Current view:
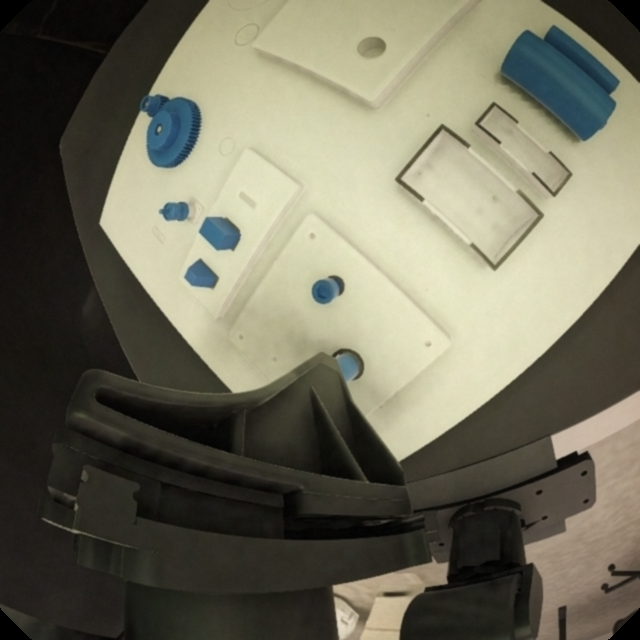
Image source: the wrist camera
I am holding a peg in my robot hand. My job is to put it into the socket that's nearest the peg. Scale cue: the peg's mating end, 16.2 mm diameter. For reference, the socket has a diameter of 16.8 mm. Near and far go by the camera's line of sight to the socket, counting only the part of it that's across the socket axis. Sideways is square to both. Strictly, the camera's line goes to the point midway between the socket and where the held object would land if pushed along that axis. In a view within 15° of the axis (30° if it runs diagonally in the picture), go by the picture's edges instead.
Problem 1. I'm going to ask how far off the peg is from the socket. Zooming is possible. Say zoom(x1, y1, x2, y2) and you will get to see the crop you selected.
zoom(290, 300, 390, 400)
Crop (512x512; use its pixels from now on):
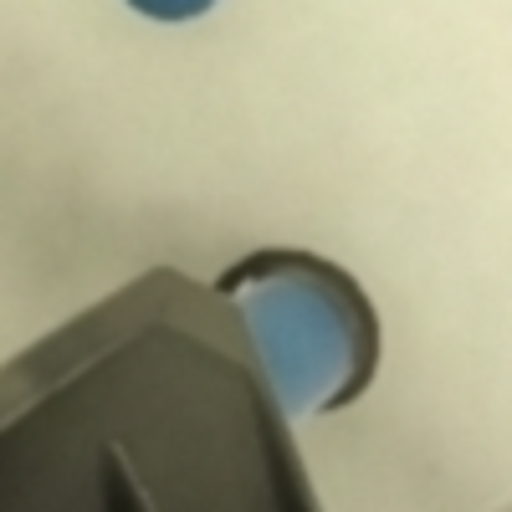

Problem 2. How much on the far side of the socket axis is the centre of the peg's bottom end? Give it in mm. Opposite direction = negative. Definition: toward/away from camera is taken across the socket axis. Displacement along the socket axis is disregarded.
-1.9

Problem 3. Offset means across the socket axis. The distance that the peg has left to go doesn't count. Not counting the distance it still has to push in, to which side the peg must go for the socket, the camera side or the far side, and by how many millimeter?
To the far side, 1.9 mm.

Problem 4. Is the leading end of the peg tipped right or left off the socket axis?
right

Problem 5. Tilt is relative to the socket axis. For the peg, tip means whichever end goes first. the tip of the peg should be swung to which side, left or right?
left

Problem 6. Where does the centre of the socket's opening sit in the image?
(293, 333)

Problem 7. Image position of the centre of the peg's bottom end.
(290, 342)

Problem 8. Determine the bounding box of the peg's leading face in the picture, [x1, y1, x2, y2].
[228, 275, 354, 407]

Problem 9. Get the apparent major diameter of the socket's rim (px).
142

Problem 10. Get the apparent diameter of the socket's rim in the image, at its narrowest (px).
122

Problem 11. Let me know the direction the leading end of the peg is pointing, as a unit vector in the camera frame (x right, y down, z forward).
[0.47, -0.13, 0.87]

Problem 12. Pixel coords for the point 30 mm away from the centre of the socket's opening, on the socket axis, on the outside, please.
(205, 449)

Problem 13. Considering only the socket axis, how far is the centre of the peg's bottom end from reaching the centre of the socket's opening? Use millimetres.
5.3 mm

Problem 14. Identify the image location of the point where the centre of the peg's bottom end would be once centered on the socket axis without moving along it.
(279, 351)

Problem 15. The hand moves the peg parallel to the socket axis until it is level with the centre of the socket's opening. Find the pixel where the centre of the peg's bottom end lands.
(304, 324)
